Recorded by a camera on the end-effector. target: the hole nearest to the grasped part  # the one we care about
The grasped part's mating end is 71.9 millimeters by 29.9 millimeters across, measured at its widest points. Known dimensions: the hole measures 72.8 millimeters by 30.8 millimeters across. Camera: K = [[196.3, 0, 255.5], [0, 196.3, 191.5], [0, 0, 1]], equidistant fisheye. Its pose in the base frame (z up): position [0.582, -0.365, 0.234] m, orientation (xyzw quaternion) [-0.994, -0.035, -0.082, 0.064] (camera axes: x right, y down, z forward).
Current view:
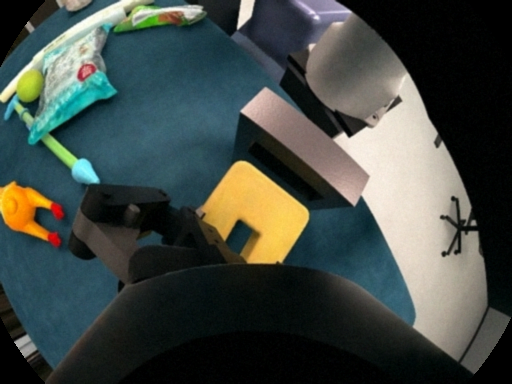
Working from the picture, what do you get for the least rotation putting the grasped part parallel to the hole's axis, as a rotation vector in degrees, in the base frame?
[-2, 1, -1]
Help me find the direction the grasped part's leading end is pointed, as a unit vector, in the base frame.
[0.53, 0.84, 0.03]
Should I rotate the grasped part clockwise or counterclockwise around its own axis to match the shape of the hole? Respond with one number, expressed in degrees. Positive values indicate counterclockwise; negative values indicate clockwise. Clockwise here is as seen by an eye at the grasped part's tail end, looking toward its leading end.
+4
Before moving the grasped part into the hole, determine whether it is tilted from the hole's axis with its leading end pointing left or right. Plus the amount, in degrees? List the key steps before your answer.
Leading end at (273, 187)
50 mm back along its center line: (236, 238)
If it were straight, that would be at (235, 237)
The difference has a component of 1.4 px right
At about 1.3 px/mm, that's 1.4 / 1.3 = 1.1 mm
Its tail end leans asin(1.1 / 50) = 1° that way, so its leading end points left
Final answer: Left, 1 degree
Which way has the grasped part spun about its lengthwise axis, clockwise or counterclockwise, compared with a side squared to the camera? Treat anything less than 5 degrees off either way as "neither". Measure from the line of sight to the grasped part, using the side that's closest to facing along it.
Clockwise
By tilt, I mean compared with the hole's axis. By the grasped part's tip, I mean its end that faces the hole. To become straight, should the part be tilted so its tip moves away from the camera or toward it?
It should be tilted so its tip moves away from the camera.
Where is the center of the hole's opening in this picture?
(284, 173)
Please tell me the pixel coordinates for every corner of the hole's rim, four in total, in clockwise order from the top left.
(252, 138), (325, 198), (309, 201), (247, 151)
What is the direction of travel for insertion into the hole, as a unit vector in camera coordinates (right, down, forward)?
[0.60, -0.78, 0.20]
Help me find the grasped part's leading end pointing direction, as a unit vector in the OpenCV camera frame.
[0.58, -0.80, 0.16]
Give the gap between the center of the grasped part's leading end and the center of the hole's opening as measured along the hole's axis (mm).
14.9 mm
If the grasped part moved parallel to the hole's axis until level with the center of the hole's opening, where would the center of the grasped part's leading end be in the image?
(283, 173)
